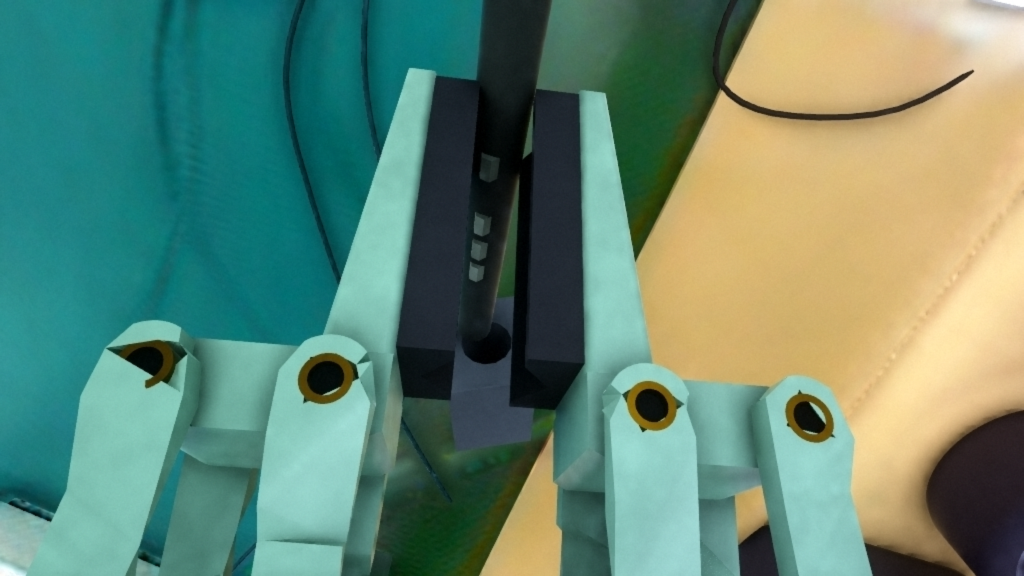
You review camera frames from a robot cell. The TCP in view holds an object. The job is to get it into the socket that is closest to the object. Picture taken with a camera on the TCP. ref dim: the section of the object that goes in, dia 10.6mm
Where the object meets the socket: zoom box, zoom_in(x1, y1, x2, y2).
zoom_in(390, 260, 580, 450)
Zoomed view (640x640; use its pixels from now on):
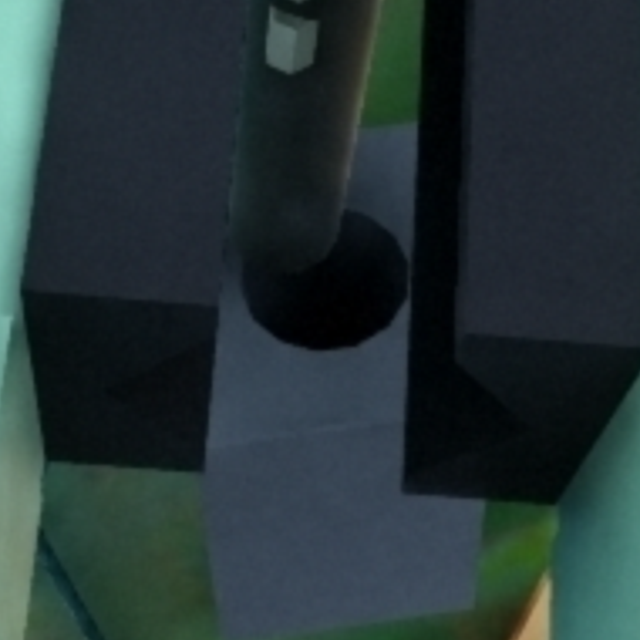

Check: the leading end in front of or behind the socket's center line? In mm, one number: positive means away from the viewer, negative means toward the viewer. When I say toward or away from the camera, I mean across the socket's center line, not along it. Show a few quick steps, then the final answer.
Leading end at [280, 230], socket at [324, 276]
Gap along the axis ≈ 0.8 mm
Pushed straight in, it lands at [281, 234]
Its miss has a component of 44.3 px away from the viewer
Scale that way ≈ 9.21 px/mm
Offset = 44.3 / 9.21 = 4.8 mm
Answer: 4.8

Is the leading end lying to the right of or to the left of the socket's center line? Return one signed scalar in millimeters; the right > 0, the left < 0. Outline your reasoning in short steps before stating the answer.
Leading end at [280, 230], socket at [324, 276]
Gap along the axis ≈ 0.8 mm
Pushed straight in, it lands at [281, 234]
Its miss has a component of 41.8 px to the left
Scale that way ≈ 10.97 px/mm
Offset = 41.8 / 10.97 = 3.8 mm
Answer: -3.8

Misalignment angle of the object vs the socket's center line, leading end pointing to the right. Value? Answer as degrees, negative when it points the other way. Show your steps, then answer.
Leading end at [280, 230]
30 mm back along its center line: [304, 52]
If it were straight, that would be at [267, 19]
The difference has a component of 35.5 px to the right
At about 12.67 px/mm, that's 35.5 / 12.67 = 2.8 mm
Its rear end leans asin(2.8 / 30) = 5° that way, so its leading end points to the left
Answer: -5

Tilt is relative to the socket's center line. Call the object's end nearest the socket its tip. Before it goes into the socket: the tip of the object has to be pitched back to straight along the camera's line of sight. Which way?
Toward the lens
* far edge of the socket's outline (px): [321, 206]
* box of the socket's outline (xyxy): [239, 206, 409, 350]
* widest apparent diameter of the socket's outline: 171 px
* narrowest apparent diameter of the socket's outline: 142 px
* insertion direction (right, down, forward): [-0.02, 0.61, 0.79]
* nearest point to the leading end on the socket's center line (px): [324, 272]
